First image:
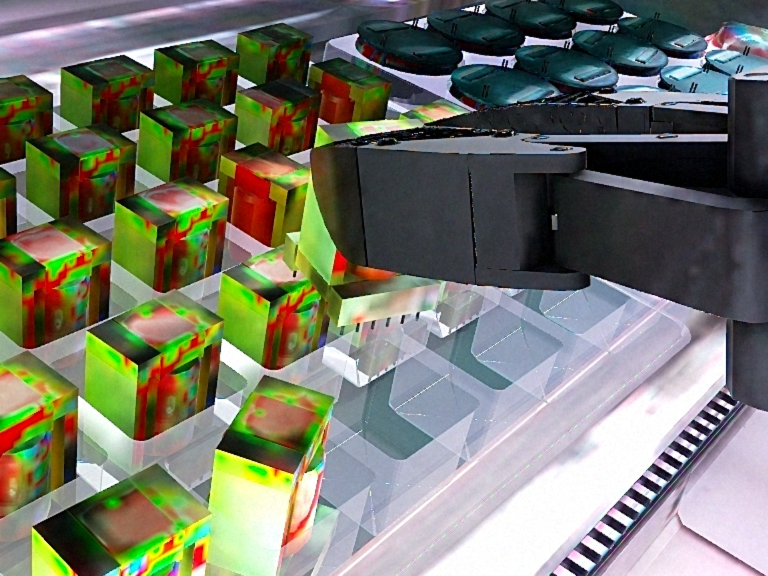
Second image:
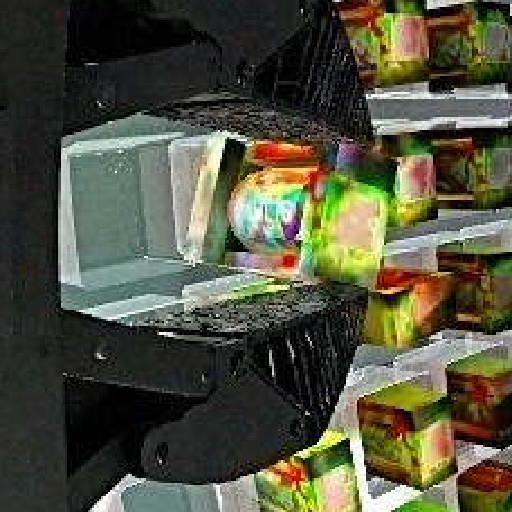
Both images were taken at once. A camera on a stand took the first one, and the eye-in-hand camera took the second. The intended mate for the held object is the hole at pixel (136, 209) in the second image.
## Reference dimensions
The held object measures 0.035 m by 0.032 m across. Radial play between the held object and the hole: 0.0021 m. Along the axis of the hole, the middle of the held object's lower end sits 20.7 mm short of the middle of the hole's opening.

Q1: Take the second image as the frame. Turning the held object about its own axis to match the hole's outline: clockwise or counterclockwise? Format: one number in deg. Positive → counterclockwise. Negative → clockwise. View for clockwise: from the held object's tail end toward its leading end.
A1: 20

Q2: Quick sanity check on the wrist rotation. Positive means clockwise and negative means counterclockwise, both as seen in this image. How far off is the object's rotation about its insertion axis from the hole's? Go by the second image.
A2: 20°

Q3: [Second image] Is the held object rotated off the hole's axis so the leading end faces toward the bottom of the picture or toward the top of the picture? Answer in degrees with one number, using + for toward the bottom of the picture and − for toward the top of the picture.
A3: 0

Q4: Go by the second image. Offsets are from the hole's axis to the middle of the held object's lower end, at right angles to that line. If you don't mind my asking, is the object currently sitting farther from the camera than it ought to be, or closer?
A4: farther

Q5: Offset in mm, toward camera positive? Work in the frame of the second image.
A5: -22.1 mm
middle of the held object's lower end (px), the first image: [354, 298]
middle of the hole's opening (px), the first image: [389, 395]
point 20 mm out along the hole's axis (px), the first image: [402, 340]
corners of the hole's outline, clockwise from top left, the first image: [292, 387], [381, 337], [483, 403], [399, 463]
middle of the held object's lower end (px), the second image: [236, 212]
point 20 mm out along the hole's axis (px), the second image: [168, 209]
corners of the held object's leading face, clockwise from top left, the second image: [202, 152], [287, 181], [270, 268], [182, 248]
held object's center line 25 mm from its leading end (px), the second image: [289, 214]
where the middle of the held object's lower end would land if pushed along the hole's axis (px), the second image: [200, 212]
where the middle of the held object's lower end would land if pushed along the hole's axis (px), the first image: [343, 354]
